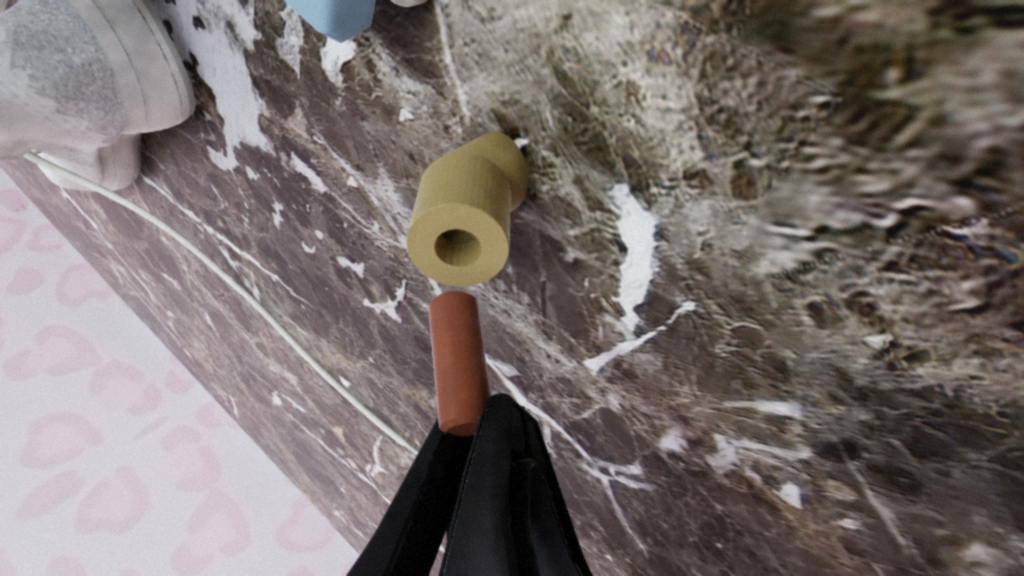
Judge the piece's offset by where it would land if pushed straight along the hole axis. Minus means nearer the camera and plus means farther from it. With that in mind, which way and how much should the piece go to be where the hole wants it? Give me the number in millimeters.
+0.7 mm
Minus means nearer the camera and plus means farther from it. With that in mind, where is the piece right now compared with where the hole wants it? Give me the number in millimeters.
-0.7 mm
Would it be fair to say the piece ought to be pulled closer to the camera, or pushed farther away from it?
pushed
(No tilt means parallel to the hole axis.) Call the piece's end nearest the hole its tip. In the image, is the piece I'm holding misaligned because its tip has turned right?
No
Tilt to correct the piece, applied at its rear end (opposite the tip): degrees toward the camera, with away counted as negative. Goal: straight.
16.8°
